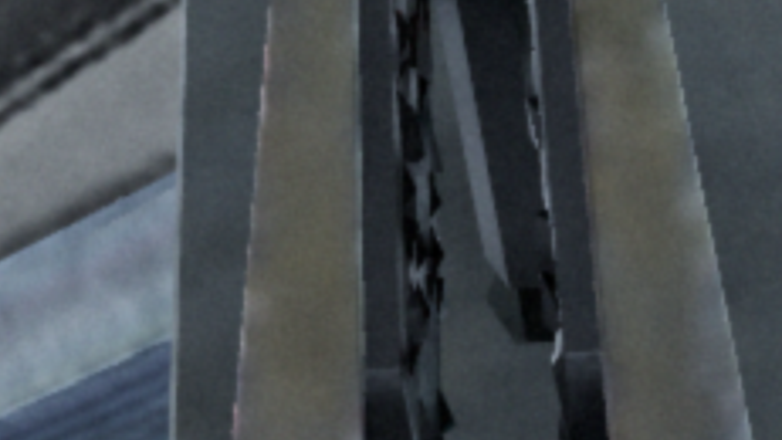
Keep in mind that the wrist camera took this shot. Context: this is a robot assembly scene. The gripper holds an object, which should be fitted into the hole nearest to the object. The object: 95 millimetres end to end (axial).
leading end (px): [531, 254]
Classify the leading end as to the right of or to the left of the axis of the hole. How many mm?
left, 0.5 mm
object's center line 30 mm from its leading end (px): [499, 67]
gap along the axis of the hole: 0.9 mm
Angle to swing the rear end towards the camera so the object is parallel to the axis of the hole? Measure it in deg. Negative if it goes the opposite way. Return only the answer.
-1
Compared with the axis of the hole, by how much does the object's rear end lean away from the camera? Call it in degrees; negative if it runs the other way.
-1
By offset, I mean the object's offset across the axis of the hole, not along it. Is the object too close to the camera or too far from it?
Too far
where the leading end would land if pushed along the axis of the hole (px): [531, 259]
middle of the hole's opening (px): [543, 293]
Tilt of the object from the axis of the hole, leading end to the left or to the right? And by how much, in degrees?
0°
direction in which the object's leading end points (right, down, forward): [0.17, 0.58, 0.79]
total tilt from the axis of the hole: 1°
